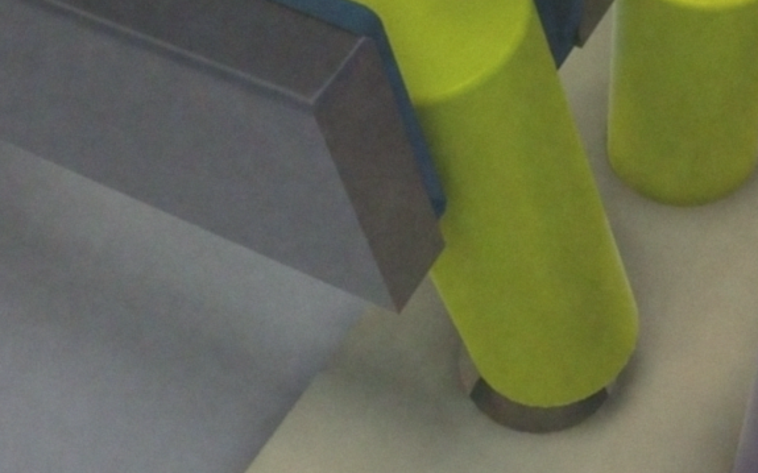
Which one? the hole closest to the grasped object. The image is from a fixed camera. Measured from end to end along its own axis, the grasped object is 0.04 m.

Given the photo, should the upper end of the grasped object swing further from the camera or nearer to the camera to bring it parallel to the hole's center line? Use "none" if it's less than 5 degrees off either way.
none
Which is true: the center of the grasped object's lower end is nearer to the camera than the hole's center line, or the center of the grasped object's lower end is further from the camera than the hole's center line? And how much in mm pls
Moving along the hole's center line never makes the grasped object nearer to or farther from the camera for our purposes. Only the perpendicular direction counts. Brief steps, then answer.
Leading end at [555, 332], hole at [538, 357]
Gap along the axis ≈ 5.4 mm
Pushed straight in, it lands at [555, 362]
Its miss has a component of 5.2 px nearer to the camera
Scale that way ≈ 10.33 px/mm
Offset = 5.2 / 10.33 = 0.5 mm
So: 0.5 mm nearer
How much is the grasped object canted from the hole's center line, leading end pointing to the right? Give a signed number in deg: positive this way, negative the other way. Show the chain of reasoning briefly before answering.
Leading end at [555, 332]
30 mm back along its center line: [463, 113]
If it were straight, that would be at [556, 125]
The difference has a component of 93.3 px to the left
At about 14.37 px/mm, that's 93.3 / 14.37 = 6.5 mm
Its upper end leans asin(6.5 / 30) = 13° that way, so its leading end points to the right
So: 13
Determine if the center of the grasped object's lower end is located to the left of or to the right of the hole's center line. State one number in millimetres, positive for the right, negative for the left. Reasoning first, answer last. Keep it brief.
Leading end at [555, 332], hole at [538, 357]
Gap along the axis ≈ 5.4 mm
Pushed straight in, it lands at [555, 362]
Its miss has a component of 16.7 px to the right
Scale that way ≈ 11.54 px/mm
Offset = 16.7 / 11.54 = 1.4 mm
So: 1.4
